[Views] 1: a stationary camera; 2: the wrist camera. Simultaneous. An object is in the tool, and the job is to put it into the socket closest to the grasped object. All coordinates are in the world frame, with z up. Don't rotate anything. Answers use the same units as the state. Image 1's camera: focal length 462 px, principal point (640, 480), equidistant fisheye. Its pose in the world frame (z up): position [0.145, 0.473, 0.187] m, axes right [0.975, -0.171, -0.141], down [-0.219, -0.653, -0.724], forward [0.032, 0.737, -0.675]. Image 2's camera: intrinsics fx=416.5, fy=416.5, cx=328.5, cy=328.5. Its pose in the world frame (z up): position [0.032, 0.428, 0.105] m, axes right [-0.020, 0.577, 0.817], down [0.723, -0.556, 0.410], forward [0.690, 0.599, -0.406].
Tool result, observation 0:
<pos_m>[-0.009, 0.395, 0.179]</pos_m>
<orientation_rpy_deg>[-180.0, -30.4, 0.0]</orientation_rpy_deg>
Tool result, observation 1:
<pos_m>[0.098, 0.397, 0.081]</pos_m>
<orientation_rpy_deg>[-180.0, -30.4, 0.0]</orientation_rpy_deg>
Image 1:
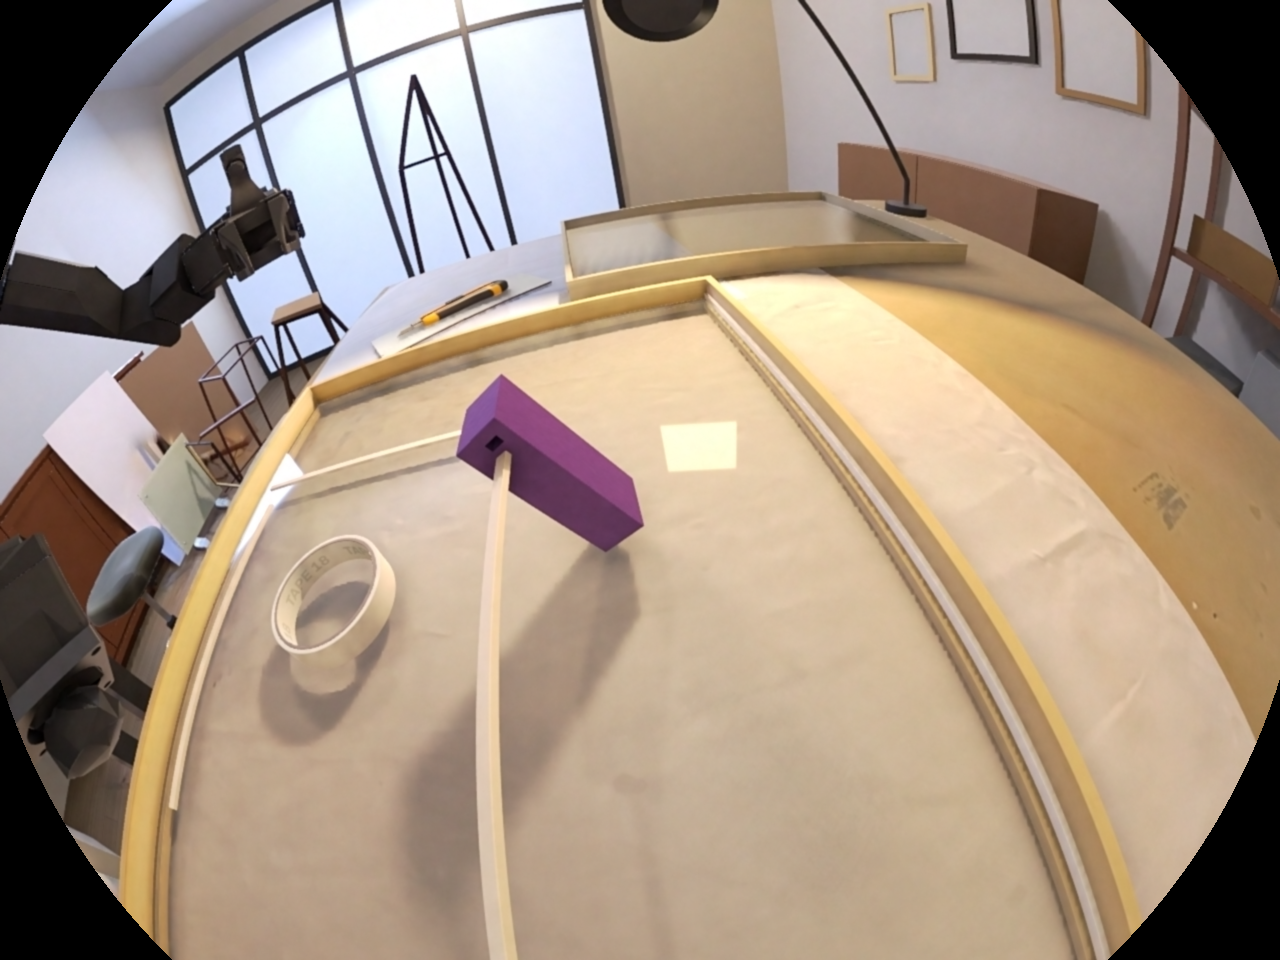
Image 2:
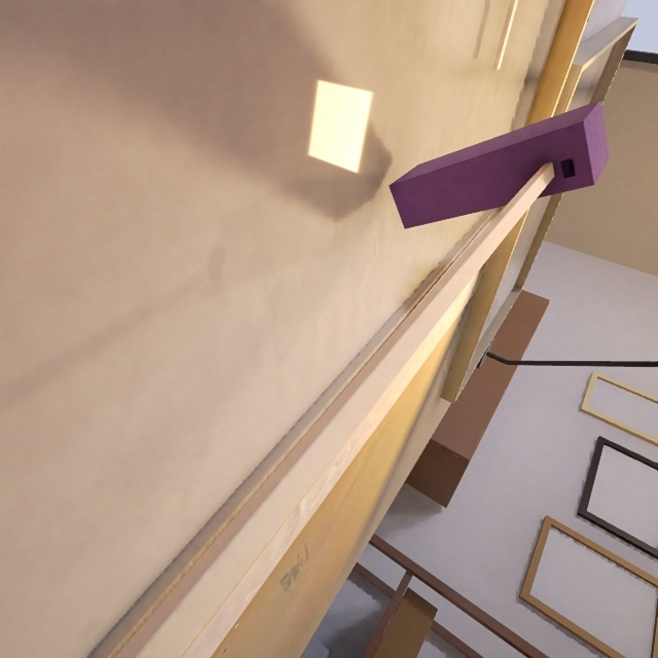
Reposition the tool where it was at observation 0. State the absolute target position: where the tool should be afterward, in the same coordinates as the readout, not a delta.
[-0.009, 0.395, 0.179]

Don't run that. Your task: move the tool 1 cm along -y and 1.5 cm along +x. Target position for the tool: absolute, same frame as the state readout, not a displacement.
[0.113, 0.387, 0.081]
